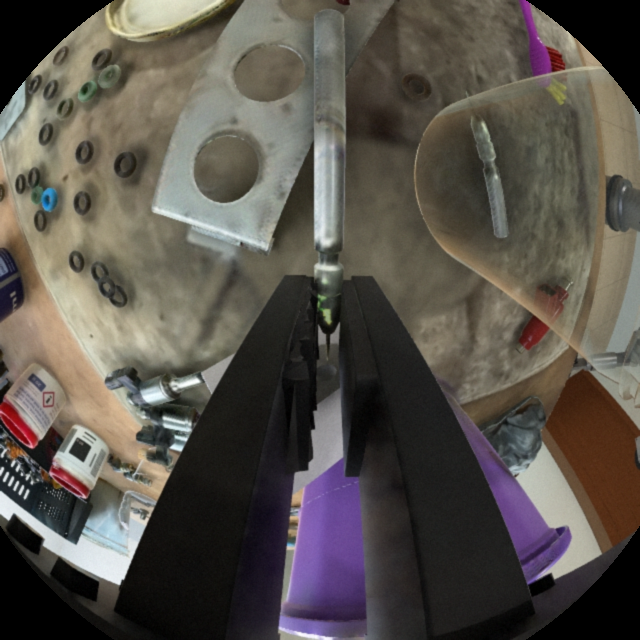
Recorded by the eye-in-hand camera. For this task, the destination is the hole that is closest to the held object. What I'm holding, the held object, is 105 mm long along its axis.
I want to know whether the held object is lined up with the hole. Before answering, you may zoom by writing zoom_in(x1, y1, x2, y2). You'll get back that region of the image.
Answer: zoom_in(230, 260, 370, 400)
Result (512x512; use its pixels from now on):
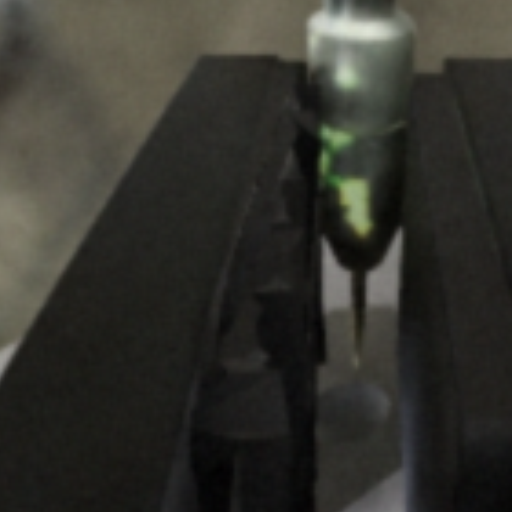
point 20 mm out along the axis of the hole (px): (293, 229)
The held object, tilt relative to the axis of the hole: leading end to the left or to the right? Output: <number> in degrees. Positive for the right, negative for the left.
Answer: -12.4
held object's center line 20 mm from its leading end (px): (361, 174)
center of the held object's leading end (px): (357, 370)
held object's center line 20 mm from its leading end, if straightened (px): (306, 180)
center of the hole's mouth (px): (345, 412)
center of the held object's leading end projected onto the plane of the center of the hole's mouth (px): (363, 394)
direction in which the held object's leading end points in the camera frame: [0.00, 0.86, 0.50]
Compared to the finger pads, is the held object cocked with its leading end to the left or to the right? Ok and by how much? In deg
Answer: 0.0 deg
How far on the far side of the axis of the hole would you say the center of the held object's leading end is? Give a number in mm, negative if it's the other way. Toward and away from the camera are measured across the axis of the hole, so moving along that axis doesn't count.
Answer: +2
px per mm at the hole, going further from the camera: 7.2
